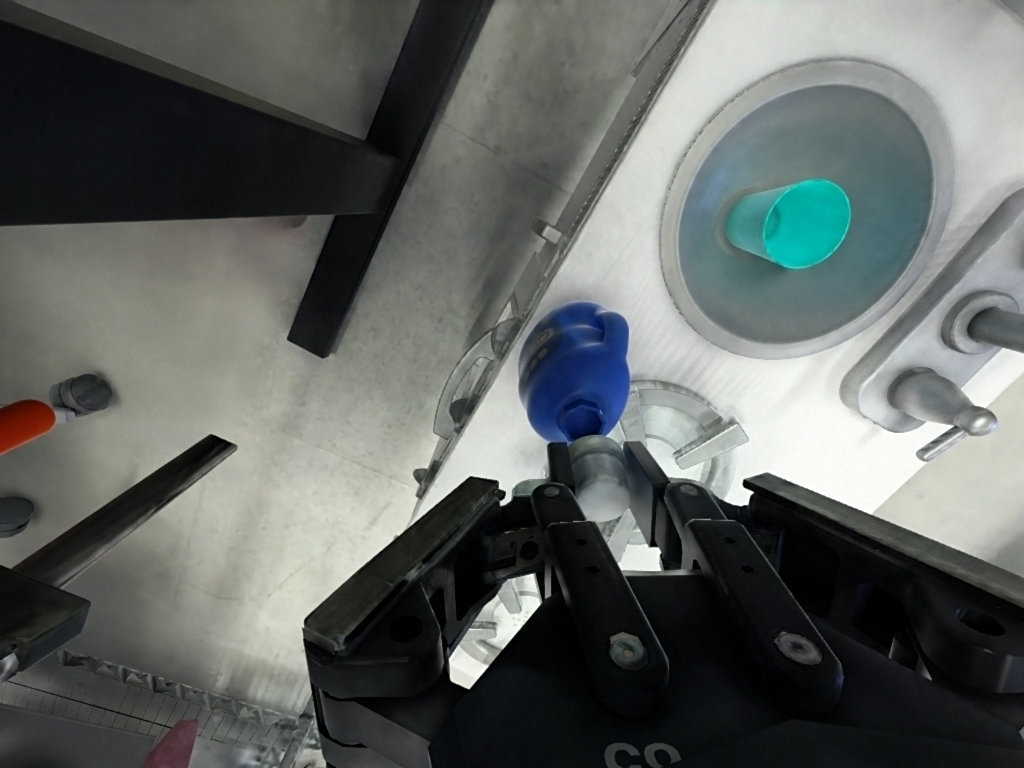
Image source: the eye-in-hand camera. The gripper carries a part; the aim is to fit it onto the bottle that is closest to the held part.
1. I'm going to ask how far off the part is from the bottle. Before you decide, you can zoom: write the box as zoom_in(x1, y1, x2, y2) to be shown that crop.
zoom_in(520, 390, 680, 550)
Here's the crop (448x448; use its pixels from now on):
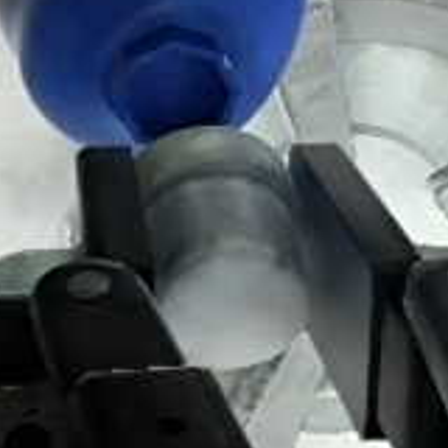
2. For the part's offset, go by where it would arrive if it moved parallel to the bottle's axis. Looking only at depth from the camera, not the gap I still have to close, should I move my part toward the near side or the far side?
Toward the near side.
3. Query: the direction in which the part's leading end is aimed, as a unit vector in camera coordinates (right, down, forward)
[0.00, -0.45, 0.90]
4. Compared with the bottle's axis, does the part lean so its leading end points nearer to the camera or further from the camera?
nearer
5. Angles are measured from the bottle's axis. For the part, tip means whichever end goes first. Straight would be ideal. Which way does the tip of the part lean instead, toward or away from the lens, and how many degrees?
Toward the lens, 5°
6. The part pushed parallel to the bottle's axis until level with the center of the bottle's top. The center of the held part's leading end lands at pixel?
[182, 120]
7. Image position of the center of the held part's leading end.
[203, 197]
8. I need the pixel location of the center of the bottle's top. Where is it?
[177, 99]
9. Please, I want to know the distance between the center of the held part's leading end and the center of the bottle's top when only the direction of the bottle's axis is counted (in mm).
22.7 mm
